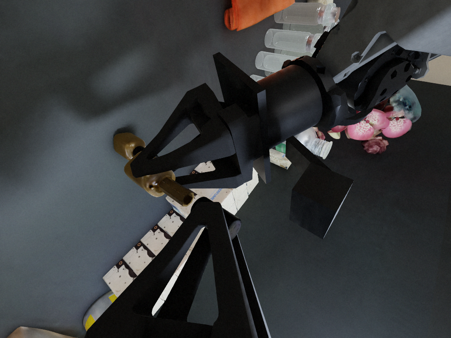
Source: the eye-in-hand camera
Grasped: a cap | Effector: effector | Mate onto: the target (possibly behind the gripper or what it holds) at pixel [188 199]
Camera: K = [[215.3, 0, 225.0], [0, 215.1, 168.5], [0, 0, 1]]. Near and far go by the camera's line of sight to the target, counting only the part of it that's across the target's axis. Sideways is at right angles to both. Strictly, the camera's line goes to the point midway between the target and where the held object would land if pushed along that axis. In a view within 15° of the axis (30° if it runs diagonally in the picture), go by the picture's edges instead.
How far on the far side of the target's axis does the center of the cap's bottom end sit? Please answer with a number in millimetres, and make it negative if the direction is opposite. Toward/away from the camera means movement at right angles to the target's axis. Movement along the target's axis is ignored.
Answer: -6.7
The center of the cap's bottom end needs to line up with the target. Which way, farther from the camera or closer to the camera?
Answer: farther
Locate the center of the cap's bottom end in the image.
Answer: (198, 206)
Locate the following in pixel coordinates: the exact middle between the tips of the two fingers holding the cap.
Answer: (215, 210)
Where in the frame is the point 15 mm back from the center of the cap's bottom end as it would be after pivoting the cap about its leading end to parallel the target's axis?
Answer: (216, 218)
